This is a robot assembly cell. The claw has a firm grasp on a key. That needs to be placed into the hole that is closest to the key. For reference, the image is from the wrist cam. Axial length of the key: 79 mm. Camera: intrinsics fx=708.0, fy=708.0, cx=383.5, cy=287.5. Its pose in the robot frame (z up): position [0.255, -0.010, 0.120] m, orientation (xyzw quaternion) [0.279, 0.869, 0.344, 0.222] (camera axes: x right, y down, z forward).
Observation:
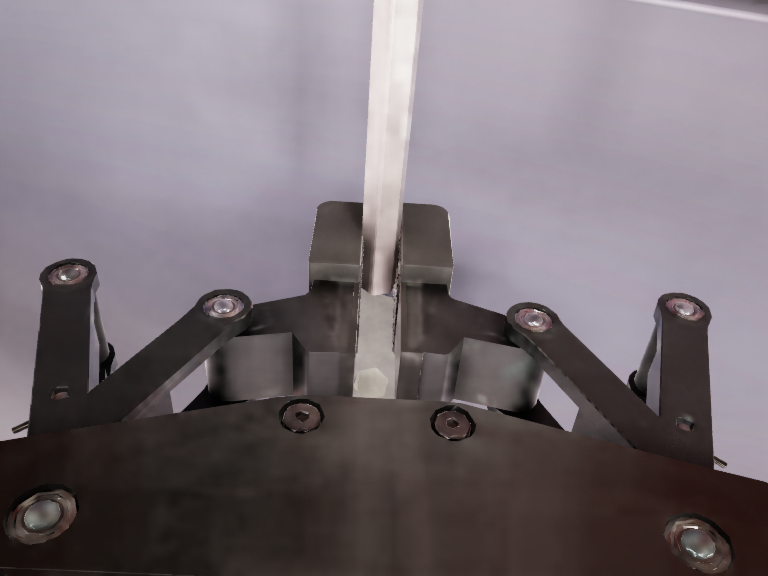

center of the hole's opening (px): (371, 383)
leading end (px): (377, 284)
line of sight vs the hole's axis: 22°
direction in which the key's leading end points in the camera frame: [-0.06, 0.71, 0.70]
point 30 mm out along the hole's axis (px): (376, 316)
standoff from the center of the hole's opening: 34.1 mm
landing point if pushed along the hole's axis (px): (370, 365)
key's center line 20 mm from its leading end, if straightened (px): (382, 214)

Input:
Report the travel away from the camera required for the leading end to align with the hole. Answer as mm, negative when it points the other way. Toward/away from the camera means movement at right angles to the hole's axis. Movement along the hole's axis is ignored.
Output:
-3.9

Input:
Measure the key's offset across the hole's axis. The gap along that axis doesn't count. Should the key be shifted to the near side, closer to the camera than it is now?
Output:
Yes

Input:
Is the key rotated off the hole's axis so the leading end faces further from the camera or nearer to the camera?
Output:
nearer

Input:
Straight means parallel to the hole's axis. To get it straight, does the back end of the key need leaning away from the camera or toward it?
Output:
Toward the camera

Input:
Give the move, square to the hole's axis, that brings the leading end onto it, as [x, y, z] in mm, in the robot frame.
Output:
[0.0, 1.2, 3.7]

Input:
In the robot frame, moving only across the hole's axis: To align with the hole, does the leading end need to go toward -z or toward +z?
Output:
+z

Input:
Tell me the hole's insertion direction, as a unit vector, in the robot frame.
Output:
[0.70, 0.68, -0.21]
